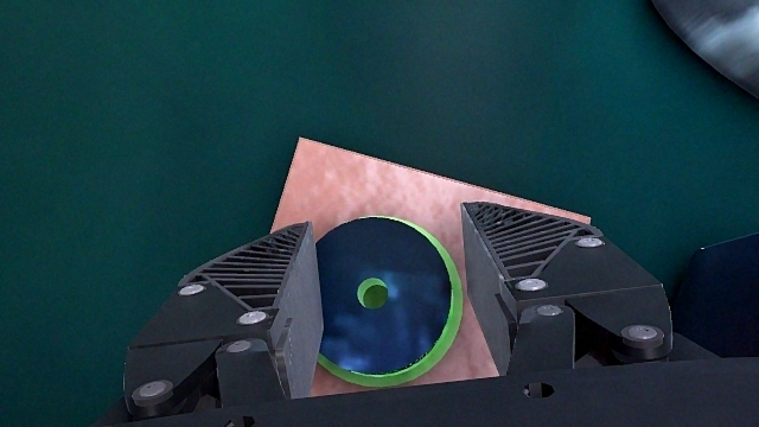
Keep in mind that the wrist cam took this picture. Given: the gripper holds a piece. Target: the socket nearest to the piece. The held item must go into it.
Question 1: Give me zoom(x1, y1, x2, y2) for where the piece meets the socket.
zoom(200, 107, 520, 427)
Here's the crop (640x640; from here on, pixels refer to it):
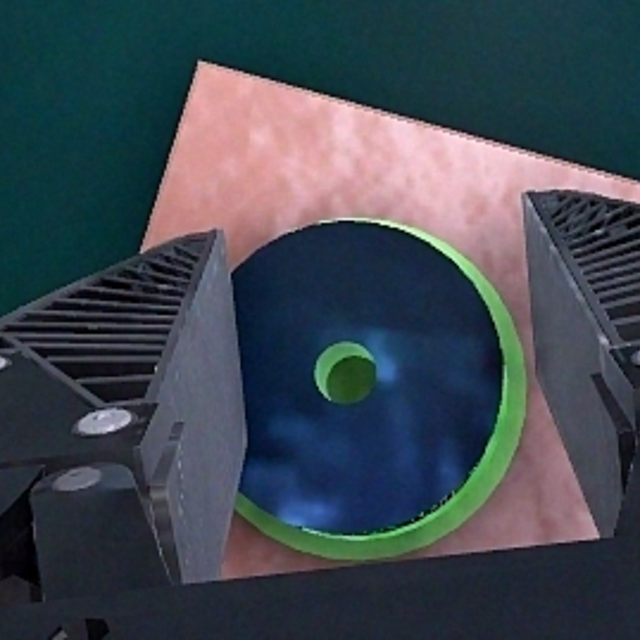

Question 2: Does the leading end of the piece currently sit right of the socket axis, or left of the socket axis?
Left

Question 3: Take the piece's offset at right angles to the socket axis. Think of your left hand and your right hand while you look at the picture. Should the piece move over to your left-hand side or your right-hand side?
It should move over to the right-hand side.

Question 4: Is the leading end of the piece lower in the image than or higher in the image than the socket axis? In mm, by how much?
Lower, 0.1 mm

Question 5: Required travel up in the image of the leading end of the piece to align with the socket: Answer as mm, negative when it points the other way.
0.1

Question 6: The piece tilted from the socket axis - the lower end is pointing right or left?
Right

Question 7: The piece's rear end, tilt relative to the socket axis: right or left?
Left

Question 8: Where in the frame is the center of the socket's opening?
(357, 385)

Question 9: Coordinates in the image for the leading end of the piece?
(354, 384)

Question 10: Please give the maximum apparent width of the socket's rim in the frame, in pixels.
304 px

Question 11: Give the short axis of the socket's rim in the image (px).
299 px

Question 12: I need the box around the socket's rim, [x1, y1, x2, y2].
[207, 237, 506, 538]

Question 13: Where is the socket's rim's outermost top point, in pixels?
(357, 236)

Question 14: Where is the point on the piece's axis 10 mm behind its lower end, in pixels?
(348, 376)

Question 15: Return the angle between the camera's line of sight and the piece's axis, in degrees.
7°

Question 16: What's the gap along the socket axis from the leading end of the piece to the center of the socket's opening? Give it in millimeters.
Hard to tell when looking along the axis: about 0 to 19 mm. A side view would help.

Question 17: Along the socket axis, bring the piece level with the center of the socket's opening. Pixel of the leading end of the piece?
(353, 386)

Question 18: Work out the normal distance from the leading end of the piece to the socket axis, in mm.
0.6 mm
